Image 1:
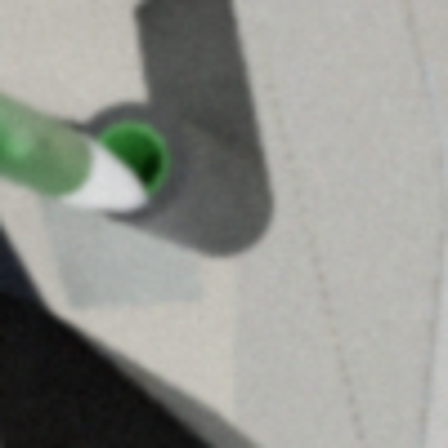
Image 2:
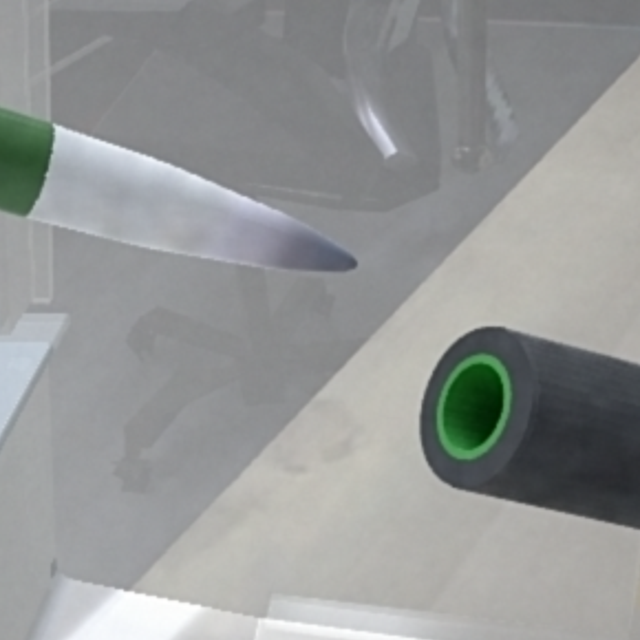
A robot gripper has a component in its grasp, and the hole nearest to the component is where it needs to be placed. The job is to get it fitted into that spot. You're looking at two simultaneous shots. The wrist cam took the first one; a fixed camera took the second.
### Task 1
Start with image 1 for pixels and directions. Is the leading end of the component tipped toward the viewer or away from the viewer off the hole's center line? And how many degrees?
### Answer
away, 1 deg
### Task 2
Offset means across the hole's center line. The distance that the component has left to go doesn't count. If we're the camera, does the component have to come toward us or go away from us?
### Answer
away from us
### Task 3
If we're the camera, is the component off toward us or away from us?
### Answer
toward us
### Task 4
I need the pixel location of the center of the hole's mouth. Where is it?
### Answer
(129, 160)
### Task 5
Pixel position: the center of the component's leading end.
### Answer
(141, 199)
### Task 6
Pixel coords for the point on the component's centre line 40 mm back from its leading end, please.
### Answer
(31, 149)
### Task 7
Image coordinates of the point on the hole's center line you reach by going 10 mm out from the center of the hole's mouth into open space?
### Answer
(104, 149)
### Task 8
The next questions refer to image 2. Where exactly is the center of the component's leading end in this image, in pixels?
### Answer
(355, 264)
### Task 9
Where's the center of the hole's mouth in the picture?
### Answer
(472, 406)
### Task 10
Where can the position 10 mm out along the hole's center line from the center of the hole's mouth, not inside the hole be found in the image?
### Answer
(384, 385)
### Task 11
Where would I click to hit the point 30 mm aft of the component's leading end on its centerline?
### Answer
(57, 176)
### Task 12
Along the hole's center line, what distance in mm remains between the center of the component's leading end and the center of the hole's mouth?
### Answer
16.6 mm
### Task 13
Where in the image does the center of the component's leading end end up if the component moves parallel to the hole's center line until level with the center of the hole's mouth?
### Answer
(503, 305)
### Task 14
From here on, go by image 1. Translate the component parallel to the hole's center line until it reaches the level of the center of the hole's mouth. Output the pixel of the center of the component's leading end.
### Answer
(182, 217)
